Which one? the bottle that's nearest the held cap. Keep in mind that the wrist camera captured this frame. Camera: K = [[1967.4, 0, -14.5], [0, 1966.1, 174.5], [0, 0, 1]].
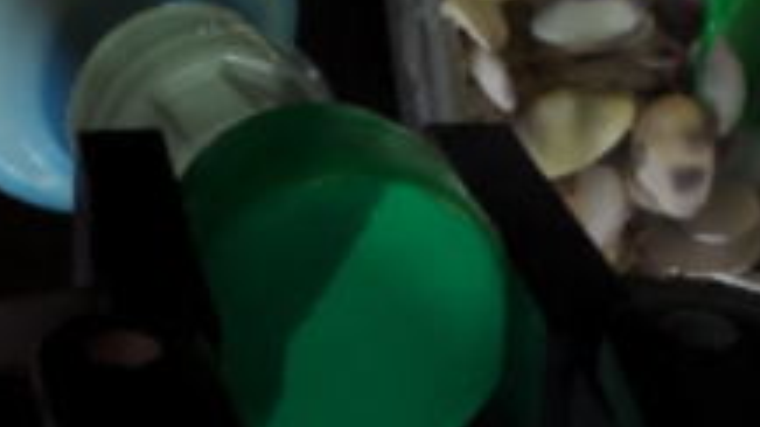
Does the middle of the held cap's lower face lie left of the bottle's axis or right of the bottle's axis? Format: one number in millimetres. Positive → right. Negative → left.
-0.3
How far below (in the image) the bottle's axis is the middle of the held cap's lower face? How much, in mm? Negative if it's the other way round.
-1.8
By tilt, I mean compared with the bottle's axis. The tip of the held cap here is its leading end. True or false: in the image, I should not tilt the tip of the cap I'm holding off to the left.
False
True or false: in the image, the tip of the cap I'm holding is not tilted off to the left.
True
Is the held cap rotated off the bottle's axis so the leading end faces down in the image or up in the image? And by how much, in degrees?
down, 2°
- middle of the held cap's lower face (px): (307, 246)
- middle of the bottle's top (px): (265, 214)
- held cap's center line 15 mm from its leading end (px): (344, 310)
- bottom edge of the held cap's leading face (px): (300, 386)
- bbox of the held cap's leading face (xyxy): [157, 101, 456, 385]
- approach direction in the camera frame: [-0.16, -0.32, 0.93]
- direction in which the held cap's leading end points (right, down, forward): [-0.03, -0.29, 0.96]
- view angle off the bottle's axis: 27°
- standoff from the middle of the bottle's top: 12.6 mm
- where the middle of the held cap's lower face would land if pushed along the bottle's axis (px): (263, 195)
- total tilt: 8°
